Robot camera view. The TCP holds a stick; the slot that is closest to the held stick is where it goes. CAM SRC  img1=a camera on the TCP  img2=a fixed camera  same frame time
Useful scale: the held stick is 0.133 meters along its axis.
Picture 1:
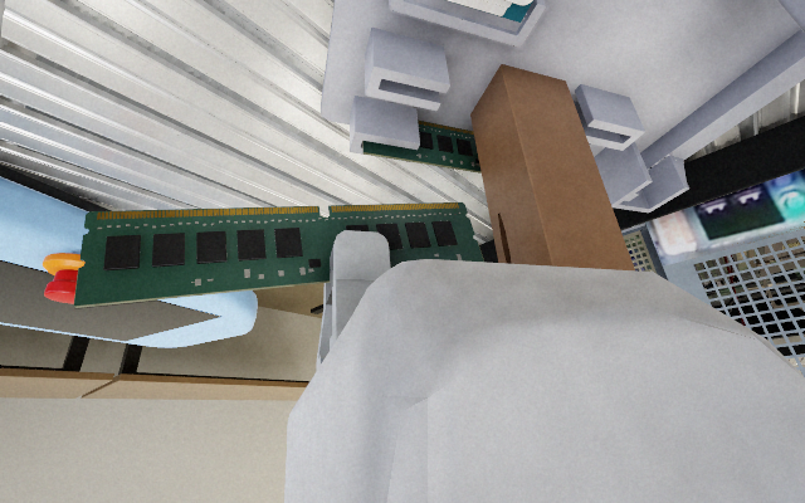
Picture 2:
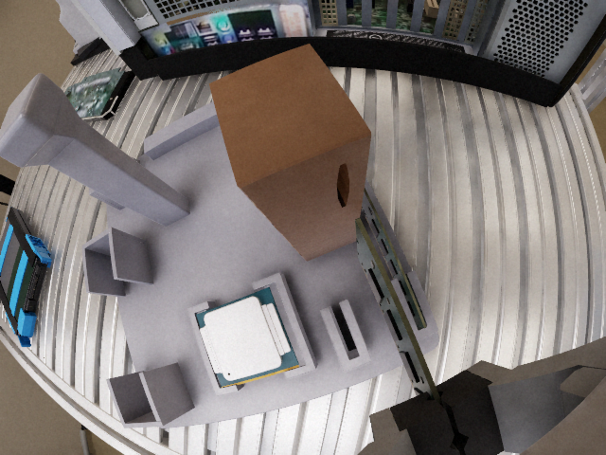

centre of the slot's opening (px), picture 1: (505, 244)
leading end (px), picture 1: (474, 233)
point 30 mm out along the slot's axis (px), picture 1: (442, 237)
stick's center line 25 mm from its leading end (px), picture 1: (420, 236)
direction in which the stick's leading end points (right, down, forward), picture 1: [0.93, -0.07, 0.36]
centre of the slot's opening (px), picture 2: (343, 189)
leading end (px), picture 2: (358, 241)
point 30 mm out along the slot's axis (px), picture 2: (385, 282)
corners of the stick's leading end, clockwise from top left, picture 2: (354, 219), (359, 217), (361, 256), (357, 257)
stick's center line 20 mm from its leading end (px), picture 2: (387, 303)
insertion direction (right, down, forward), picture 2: [-0.35, -0.89, 0.30]
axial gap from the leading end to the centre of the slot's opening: 15.9 mm
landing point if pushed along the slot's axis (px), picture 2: (337, 194)
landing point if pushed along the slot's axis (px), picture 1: (506, 236)

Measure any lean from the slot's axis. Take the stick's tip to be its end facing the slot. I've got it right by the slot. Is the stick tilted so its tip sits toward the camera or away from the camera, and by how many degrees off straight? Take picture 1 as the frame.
Tip away from the camera, 5°

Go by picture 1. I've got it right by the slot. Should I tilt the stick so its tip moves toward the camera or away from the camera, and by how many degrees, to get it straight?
Tip toward the camera, 5°

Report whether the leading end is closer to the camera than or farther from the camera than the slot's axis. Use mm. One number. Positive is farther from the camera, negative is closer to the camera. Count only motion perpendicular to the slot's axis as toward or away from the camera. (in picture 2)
2.2

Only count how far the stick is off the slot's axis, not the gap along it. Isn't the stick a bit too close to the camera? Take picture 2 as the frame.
No
